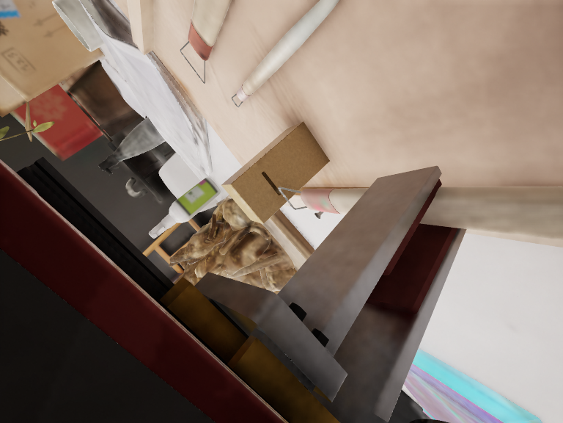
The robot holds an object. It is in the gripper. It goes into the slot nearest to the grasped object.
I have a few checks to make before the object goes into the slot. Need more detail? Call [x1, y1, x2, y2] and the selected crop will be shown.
[220, 130, 350, 260]
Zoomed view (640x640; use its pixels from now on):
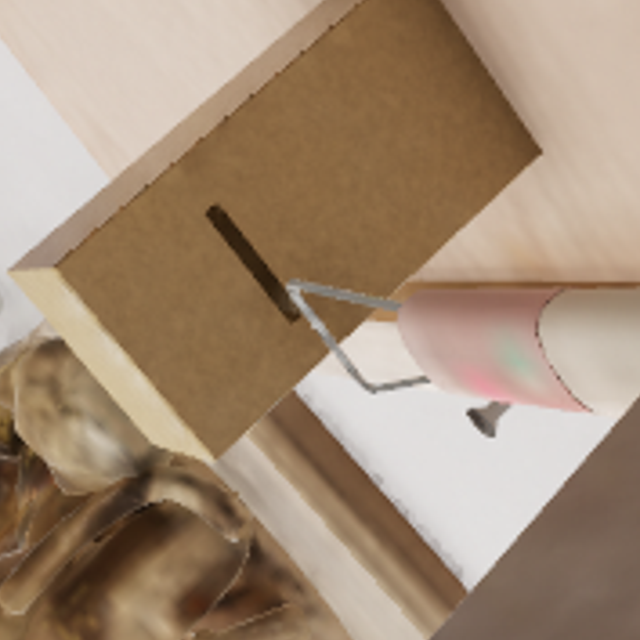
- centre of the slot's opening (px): [254, 264]
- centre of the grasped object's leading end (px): [325, 337]
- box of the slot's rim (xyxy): [203, 201, 304, 325]
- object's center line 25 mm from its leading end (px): [403, 341]
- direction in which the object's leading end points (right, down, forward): [-0.41, -0.07, 0.91]
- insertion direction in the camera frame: [-0.40, -0.07, 0.91]
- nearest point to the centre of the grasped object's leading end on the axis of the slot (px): [309, 262]
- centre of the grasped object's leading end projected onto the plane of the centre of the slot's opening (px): [269, 332]
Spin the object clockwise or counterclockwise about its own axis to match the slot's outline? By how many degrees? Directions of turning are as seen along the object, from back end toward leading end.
0°
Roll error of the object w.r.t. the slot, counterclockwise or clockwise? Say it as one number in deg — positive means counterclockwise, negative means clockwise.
0
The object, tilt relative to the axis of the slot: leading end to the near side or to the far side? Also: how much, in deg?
1° to the near side
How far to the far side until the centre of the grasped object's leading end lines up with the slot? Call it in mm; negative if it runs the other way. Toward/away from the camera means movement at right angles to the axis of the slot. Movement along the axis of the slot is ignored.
-3
